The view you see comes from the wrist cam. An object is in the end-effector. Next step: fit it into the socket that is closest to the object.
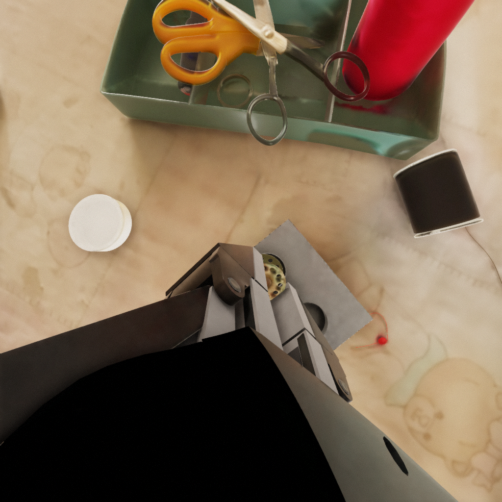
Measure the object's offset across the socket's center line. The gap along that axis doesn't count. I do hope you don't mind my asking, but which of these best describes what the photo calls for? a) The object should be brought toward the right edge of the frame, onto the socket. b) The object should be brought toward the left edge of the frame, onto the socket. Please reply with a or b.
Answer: a
